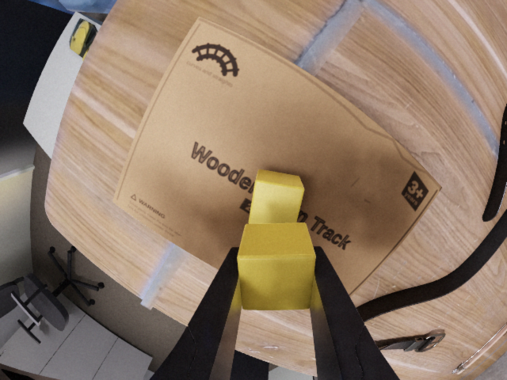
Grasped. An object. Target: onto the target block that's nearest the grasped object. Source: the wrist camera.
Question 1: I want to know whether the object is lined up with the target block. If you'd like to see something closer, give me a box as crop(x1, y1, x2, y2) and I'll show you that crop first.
crop(190, 160, 350, 320)
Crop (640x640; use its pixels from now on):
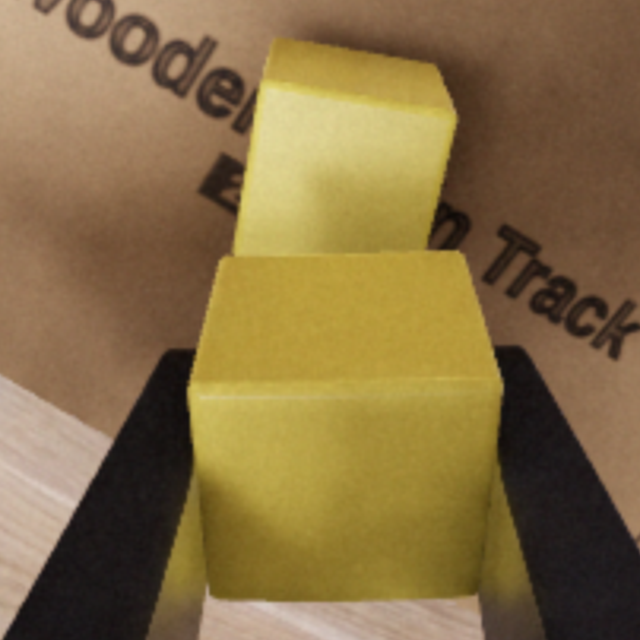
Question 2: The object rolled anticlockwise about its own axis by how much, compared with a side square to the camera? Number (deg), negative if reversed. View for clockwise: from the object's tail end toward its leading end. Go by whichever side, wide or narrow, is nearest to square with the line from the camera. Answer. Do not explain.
-1
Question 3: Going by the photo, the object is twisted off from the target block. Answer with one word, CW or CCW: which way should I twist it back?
CW
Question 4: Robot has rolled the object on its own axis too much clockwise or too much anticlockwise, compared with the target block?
anticlockwise
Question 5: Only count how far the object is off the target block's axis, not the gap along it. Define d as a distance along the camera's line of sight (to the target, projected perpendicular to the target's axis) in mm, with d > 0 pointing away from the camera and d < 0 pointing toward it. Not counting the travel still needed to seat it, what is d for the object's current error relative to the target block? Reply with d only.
9.6
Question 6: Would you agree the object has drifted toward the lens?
No
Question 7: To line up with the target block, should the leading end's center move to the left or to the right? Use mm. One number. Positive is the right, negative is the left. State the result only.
+0.2
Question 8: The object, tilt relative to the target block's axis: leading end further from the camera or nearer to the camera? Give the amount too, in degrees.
further, 1°
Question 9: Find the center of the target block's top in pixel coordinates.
(342,189)
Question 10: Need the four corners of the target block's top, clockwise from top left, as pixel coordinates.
(259,77), (461,113), (417,291), (229,260)
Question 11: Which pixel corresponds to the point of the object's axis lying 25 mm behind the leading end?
(345,505)
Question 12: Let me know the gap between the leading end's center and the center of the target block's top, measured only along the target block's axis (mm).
24.5 mm
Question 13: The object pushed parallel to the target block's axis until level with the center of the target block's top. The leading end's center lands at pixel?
(342,256)
